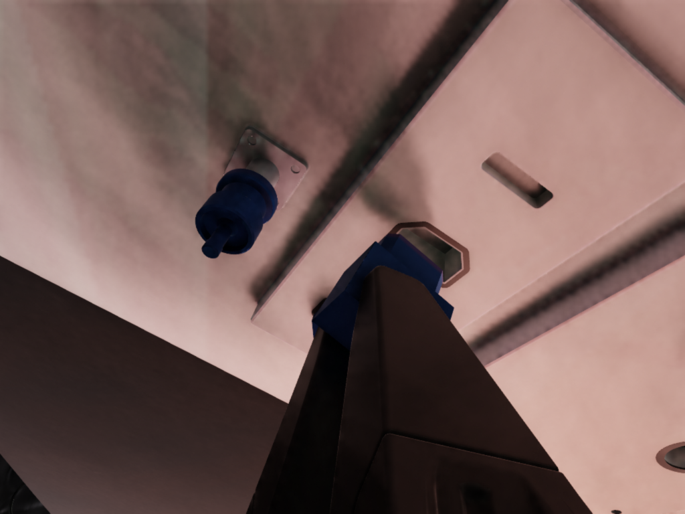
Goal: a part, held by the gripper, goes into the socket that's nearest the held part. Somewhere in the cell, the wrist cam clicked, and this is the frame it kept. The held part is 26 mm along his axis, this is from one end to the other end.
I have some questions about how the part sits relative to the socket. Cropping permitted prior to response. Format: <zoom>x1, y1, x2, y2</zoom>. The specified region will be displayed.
<zoom>360, 140, 550, 330</zoom>
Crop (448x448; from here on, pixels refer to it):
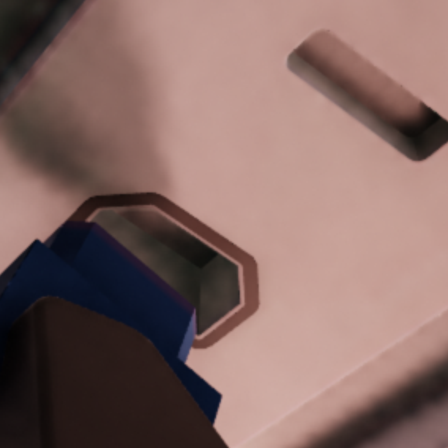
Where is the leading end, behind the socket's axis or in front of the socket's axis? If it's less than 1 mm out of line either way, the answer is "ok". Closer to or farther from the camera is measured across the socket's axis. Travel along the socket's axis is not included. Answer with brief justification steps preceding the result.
Leading end at (119, 287), socket at (162, 266)
Gap along the axis ≈ 9.1 mm
Pushed straight in, it lands at (126, 230)
Its miss has a component of 33.3 px toward the viewer
Scale that way ≈ 7.51 px/mm
Offset = 33.3 / 7.51 = 4.4 mm
=> In front
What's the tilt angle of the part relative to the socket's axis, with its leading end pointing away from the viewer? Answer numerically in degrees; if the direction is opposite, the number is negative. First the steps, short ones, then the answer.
Leading end at (119, 287)
10 mm back along its center line: (88, 350)
If it were straight, that would be at (109, 359)
The difference has a component of 5.5 px toward the viewer
At about 8.0 px/mm, that's 5.5 / 8.0 = 0.7 mm
Its tail end leans asin(0.7 / 10) = 4° that way, so its leading end points away from the viewer
=> 4
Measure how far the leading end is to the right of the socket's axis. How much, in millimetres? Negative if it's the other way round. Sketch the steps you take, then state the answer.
Leading end at (119, 287), socket at (162, 266)
Gap along the axis ≈ 9.1 mm
Pushed straight in, it lands at (126, 230)
Its miss has a component of 39.8 px to the left
Scale that way ≈ 9.73 px/mm
Offset = 39.8 / 9.73 = 4.1 mm
=> -4.1
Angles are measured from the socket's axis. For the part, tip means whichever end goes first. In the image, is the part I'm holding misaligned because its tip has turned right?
Yes
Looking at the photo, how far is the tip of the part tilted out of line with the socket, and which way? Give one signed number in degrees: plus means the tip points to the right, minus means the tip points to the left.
11°
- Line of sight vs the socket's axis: 39 deg
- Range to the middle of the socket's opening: 10.7 cm
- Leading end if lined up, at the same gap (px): (158, 325)
